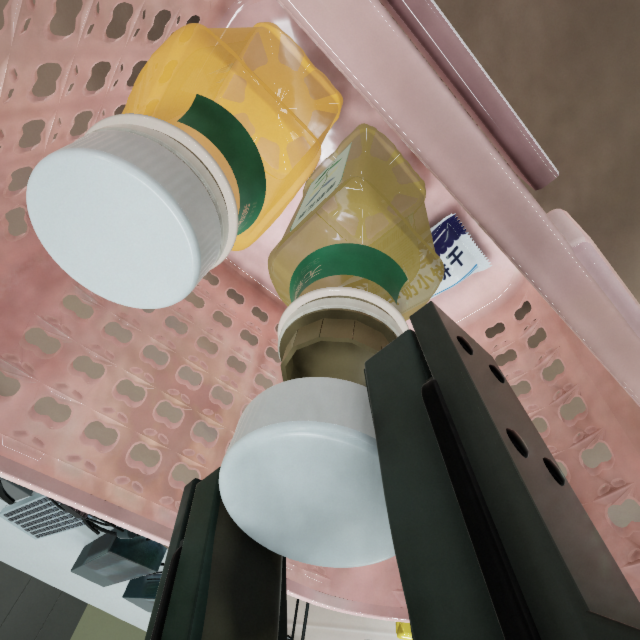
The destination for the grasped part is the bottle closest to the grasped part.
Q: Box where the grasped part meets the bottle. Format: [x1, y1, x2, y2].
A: [170, 220, 530, 580]
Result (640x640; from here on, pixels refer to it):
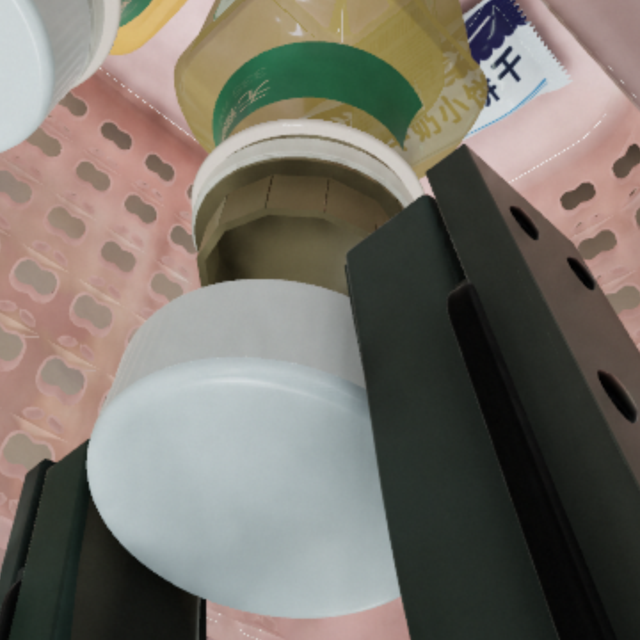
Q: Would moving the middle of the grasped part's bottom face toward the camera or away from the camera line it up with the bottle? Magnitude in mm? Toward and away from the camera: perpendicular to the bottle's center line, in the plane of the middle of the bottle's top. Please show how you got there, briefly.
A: Leading end at x=279, y=412, bottle at x=297, y=285
Gap along the axis ≈ 27.9 mm
Pushed straight on, it lands at x=302, y=244
Its miss has a component of 41.5 px toward the camera
Scale that way ≈ 4.38 px/mm
Offset = 41.5 / 4.38 = 9.5 mm
=> away, 9.5 mm
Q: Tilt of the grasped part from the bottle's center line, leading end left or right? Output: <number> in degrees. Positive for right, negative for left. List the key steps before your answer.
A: Leading end at x=279, y=412
10 mm back along its center line: x=266, y=487
If it were straight, that would be at x=267, y=498
The difference has a component of 2.4 px left
At about 9.54 px/mm, that's 2.4 / 9.54 = 0.3 mm
Its rear end leans asin(0.3 / 10) = 2° that way, so its leading end points right
=> 2
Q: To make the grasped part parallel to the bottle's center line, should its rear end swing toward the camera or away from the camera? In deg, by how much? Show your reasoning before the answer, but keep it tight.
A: Leading end at x=279, y=412
10 mm back along its center line: x=266, y=487
If it were straight, that would be at x=267, y=498
The difference has a component of 9.2 px toward the camera
At about 4.28 px/mm, that's 9.2 / 4.28 = 2.1 mm
Its rear end leans asin(2.1 / 10) = 12° that way, so its leading end points away from the camera
=> away, 12°
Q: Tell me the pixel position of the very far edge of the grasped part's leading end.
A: x=264, y=517
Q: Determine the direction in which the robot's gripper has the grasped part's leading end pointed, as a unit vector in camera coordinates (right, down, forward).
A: [0.15, -0.45, 0.88]
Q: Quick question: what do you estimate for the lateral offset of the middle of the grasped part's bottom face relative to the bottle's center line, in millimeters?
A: 9.5 mm
